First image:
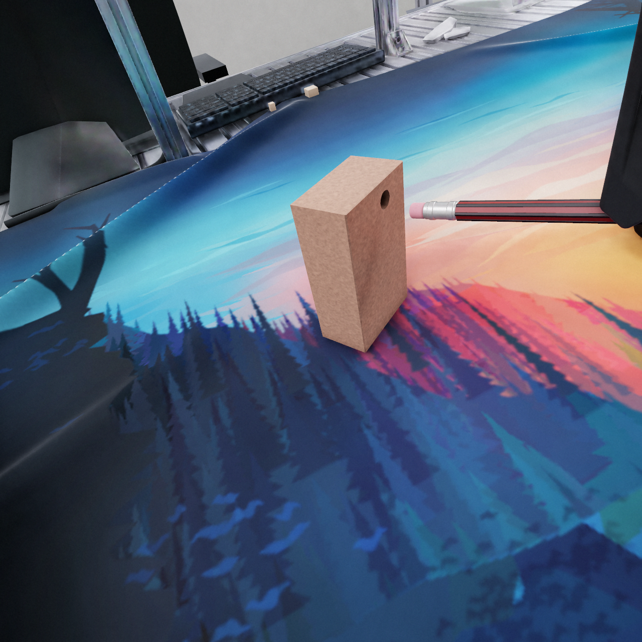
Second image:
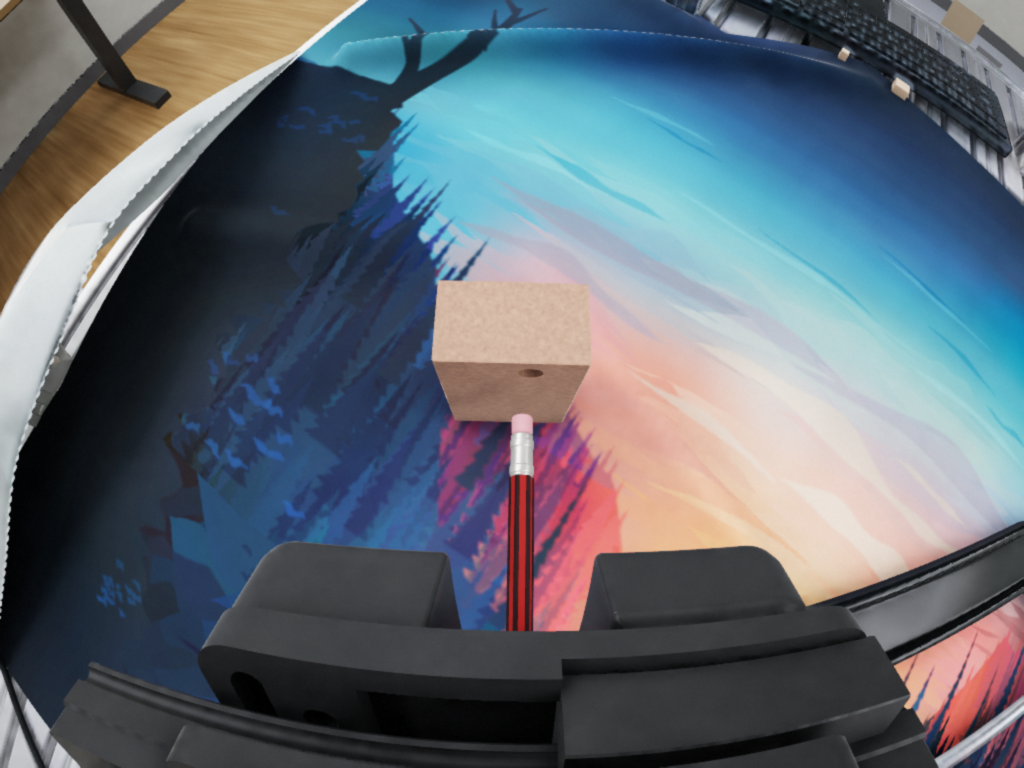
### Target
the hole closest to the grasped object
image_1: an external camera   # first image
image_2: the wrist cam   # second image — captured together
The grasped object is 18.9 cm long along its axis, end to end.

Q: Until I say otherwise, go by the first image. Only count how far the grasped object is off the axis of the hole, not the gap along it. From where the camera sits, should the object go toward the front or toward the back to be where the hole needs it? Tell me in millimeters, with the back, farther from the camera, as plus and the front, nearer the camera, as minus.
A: +1.2 mm
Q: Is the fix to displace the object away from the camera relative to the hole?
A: Yes
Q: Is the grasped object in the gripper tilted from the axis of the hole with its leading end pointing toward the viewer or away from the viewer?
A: away
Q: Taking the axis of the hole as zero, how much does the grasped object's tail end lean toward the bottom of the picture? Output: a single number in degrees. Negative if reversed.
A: -8
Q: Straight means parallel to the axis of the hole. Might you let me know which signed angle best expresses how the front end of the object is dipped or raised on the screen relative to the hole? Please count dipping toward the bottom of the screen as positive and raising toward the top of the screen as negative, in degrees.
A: +8°
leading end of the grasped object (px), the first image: (412, 210)
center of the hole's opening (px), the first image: (385, 199)
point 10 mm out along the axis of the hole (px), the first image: (403, 202)
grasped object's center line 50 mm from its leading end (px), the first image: (528, 211)
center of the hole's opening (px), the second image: (530, 373)
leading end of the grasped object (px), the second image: (522, 416)
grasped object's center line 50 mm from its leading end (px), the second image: (520, 561)
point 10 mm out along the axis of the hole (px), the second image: (530, 400)
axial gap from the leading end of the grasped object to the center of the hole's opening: 15.4 mm
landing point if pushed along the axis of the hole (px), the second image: (522, 374)
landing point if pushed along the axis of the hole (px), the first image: (382, 205)
